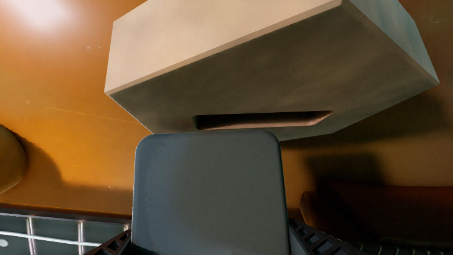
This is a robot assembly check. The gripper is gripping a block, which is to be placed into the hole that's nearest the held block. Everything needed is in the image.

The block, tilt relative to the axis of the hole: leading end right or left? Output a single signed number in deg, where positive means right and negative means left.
1
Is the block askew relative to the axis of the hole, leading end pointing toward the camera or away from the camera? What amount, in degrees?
5 degrees toward
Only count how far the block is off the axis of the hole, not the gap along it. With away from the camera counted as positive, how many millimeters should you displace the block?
6.9 mm
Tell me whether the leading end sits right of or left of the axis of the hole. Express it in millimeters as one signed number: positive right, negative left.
-25.1
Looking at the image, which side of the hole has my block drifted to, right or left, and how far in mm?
Left, 25.1 mm
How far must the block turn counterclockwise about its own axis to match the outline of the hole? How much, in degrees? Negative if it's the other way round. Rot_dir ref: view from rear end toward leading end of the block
-1
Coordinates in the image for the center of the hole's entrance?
(260, 121)
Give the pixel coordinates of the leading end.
(209, 134)
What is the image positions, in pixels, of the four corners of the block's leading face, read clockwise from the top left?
(142, 133), (272, 128), (263, 135), (155, 139)
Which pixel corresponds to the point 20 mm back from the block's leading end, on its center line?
(210, 178)
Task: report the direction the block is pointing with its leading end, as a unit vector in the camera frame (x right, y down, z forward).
[-0.05, -0.98, 0.20]
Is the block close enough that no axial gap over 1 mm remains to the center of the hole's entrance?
no
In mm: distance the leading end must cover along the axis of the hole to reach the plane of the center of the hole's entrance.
6.7 mm
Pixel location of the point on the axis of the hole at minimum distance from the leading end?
(262, 134)
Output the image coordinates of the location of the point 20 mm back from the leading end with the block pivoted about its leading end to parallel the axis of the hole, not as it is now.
(211, 178)
